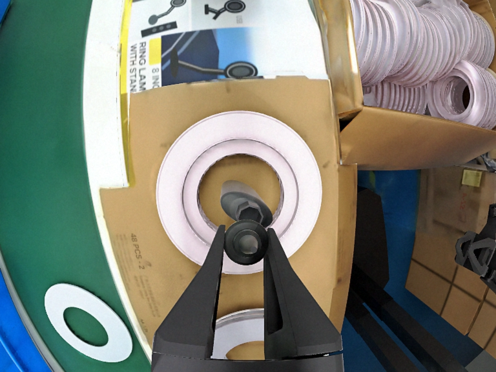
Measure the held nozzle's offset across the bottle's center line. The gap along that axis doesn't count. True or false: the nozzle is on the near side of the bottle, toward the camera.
False

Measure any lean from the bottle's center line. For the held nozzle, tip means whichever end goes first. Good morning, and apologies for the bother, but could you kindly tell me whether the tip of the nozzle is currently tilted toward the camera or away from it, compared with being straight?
Away

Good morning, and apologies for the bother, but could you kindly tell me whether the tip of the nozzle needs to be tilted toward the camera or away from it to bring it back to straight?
Toward

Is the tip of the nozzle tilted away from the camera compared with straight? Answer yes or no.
yes

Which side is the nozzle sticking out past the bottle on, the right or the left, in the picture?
left
